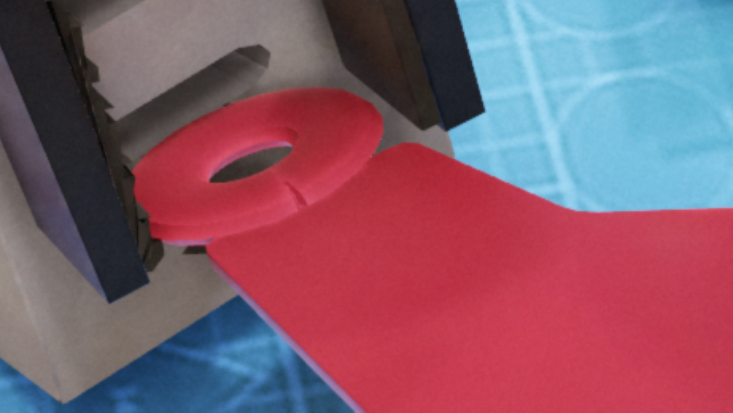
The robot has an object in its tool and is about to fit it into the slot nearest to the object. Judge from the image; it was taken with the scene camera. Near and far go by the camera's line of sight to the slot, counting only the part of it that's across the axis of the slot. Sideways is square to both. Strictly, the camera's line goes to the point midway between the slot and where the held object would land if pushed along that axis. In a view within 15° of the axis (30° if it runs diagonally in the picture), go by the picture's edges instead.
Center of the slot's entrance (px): (159, 119)
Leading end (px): (183, 132)
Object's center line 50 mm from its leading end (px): (371, 225)
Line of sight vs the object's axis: 34.1 deg
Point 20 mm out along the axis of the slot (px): (232, 163)
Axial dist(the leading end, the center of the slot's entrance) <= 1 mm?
No
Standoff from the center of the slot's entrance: 6.5 mm
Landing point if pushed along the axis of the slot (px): (160, 118)
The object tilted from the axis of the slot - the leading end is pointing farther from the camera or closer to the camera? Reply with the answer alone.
Farther
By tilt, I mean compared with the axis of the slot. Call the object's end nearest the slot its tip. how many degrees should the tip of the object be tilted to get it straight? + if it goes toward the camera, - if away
+3.9°
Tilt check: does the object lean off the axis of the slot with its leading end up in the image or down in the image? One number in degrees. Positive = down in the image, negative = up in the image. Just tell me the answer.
+2.6
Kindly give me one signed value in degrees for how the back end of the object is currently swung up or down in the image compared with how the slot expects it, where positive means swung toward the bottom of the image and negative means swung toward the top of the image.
-2.6°
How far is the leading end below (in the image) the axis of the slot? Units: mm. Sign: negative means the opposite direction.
-0.2
